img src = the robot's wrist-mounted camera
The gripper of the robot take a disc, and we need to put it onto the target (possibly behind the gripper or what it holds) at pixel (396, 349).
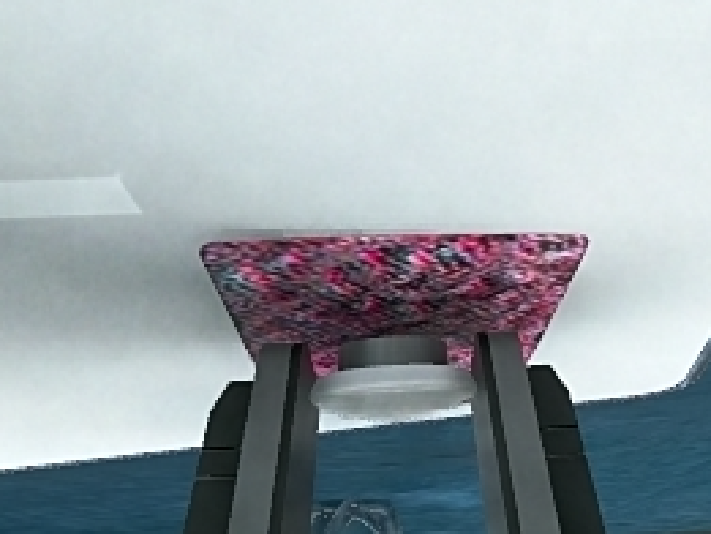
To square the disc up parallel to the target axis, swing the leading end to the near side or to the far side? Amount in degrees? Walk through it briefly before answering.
Leading end at (392, 346)
10 mm back along its center line: (394, 405)
If it were straight, that would be at (394, 403)
The difference has a component of 3.7 px to the far side
At about 1.75 px/mm, that's 3.7 / 1.75 = 2.1 mm
Its back end leans asin(2.1 / 10) = 12° that way, so its leading end points to the near side
So: Far side, 12°

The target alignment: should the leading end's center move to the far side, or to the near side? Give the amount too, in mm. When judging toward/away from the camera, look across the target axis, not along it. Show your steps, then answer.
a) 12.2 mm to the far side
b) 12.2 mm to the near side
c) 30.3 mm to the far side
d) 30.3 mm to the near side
Leading end at (392, 346), target at (396, 349)
Gap along the axis ≈ 4.2 mm
Pushed straight on, it lands at (392, 324)
Its miss has a component of 25.3 px to the near side
Scale that way ≈ 2.07 px/mm
Offset = 25.3 / 2.07 = 12.2 mm
So: a

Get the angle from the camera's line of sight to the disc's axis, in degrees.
80°

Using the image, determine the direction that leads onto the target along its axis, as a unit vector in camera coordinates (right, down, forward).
[-0.07, -0.84, 0.54]

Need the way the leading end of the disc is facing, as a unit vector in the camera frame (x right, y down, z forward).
[-0.06, -0.93, 0.36]

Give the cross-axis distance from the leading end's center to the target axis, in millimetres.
12.2 mm
